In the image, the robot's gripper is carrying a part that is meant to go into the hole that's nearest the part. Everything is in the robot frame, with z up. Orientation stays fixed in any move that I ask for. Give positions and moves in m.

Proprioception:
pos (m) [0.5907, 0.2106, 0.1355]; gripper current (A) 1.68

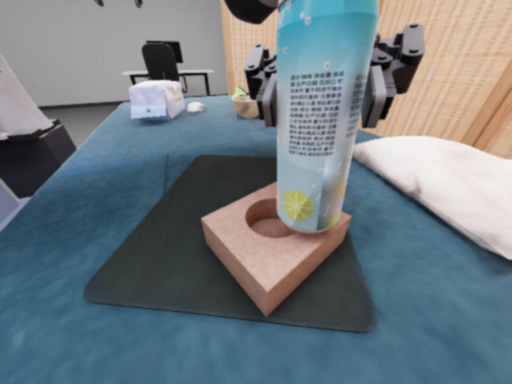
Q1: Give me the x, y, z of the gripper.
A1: [0.5907, 0.2106, 0.1355]
